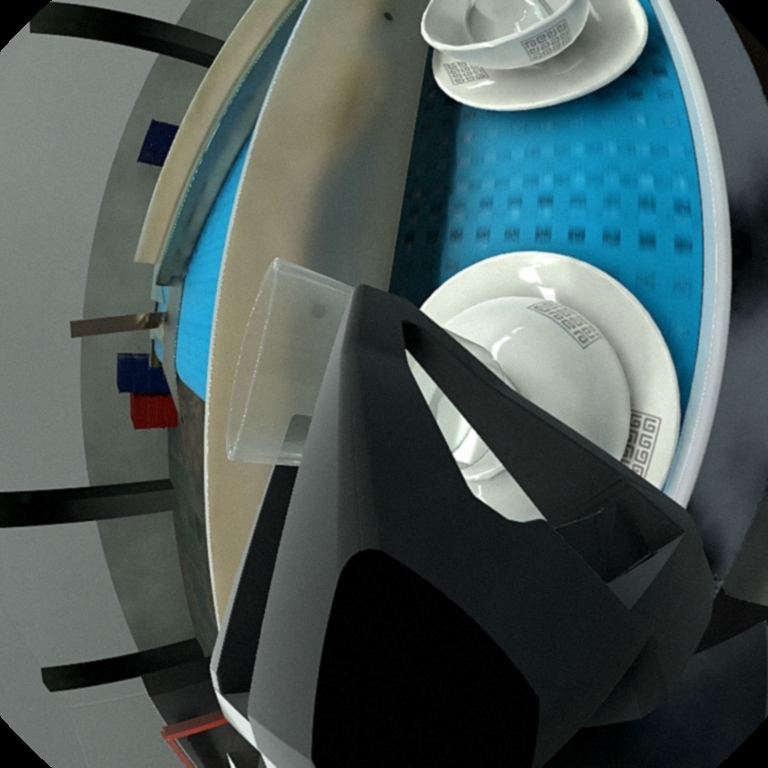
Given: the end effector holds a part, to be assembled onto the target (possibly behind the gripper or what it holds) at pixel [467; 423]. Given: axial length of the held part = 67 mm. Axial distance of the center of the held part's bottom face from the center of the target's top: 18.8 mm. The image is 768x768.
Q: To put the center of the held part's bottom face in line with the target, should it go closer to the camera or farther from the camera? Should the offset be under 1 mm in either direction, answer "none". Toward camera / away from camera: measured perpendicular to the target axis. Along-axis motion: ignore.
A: Farther

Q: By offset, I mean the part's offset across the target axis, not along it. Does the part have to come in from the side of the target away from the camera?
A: No

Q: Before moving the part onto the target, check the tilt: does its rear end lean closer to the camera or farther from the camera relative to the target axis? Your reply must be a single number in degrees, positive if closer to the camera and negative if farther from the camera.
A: -15.2

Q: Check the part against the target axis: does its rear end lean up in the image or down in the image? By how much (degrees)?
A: Up, 15.8°

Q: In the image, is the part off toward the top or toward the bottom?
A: Top

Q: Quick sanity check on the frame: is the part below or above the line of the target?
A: Above

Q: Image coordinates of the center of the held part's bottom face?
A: (461, 407)

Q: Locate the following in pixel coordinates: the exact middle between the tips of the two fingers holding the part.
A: (340, 366)

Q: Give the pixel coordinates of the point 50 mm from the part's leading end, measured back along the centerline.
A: (310, 371)

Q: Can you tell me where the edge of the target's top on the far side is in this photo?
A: (420, 430)

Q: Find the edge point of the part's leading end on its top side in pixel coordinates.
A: (463, 349)

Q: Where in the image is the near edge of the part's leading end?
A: (509, 393)

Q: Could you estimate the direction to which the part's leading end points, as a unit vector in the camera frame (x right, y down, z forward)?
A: [0.86, 0.21, 0.47]
